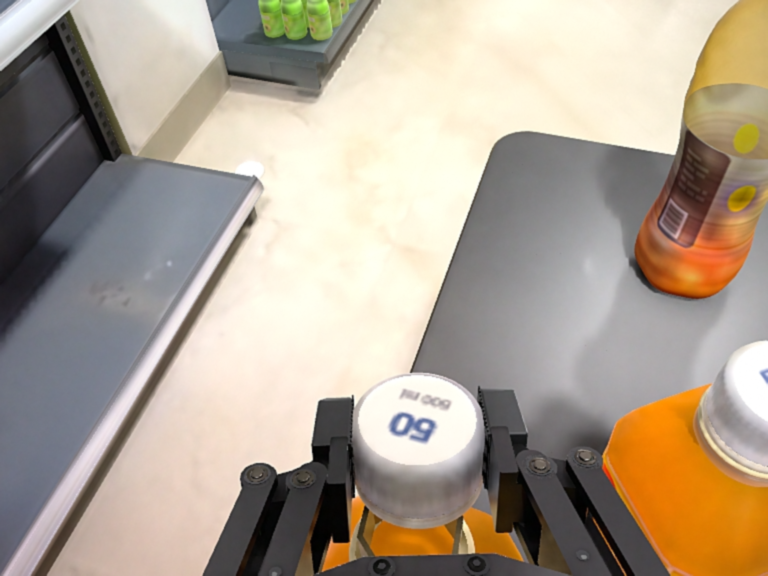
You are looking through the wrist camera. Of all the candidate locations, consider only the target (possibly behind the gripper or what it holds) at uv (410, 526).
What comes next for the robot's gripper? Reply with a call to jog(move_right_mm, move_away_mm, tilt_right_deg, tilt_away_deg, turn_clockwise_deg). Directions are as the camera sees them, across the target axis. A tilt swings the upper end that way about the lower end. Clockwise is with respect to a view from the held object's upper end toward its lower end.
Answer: jog(-2.5, -12.2, 0, -13, 0)
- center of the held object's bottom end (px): [418, 472]
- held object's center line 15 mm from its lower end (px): [417, 433]
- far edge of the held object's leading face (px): [416, 423]
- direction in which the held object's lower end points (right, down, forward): [0.04, 0.79, 0.61]
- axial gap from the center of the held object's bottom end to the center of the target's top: 4.1 mm
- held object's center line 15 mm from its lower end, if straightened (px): [417, 445]
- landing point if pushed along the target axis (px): [418, 479]
